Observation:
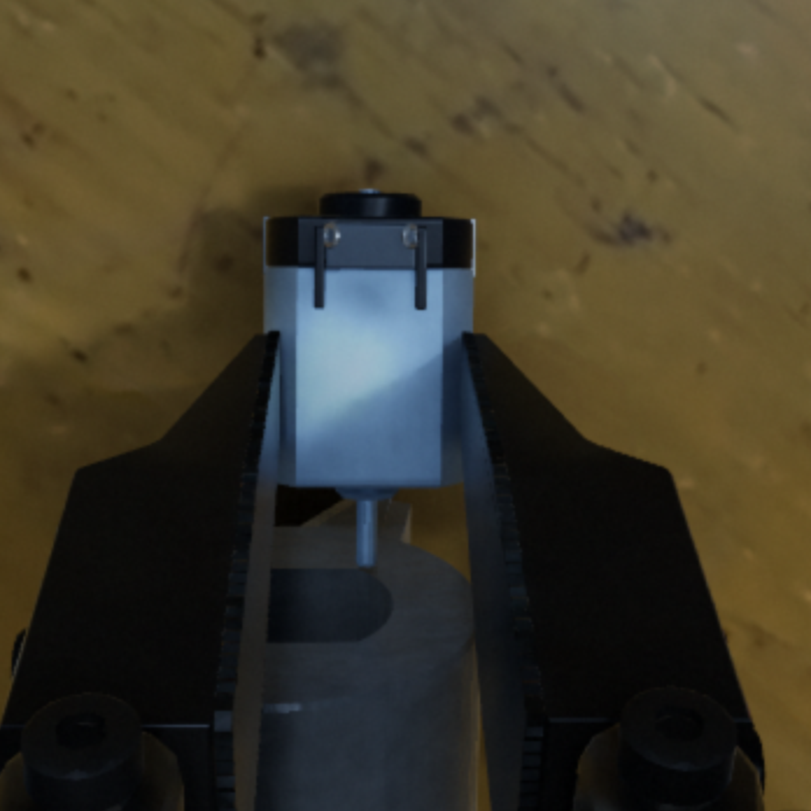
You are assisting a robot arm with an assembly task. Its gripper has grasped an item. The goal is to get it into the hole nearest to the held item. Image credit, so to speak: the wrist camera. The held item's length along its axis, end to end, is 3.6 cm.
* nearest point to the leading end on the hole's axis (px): [284, 575]
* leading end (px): [366, 565]
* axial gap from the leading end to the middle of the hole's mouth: 3.0 mm
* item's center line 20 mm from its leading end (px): [368, 359]
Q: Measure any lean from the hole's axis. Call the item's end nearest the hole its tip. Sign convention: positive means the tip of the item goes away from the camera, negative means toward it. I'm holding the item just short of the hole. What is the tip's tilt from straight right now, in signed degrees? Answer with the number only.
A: -14
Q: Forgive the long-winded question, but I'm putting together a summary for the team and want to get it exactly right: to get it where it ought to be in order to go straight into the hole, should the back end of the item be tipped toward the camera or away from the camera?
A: Toward
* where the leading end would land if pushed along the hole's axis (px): [366, 593]
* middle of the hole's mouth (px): [284, 603]
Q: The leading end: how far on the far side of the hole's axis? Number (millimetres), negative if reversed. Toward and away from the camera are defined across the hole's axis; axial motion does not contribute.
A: +2.0
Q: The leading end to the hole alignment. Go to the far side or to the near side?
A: near side
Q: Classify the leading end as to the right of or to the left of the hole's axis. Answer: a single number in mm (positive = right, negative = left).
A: +7.9
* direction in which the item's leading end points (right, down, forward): [-0.01, 1.00, 0.03]
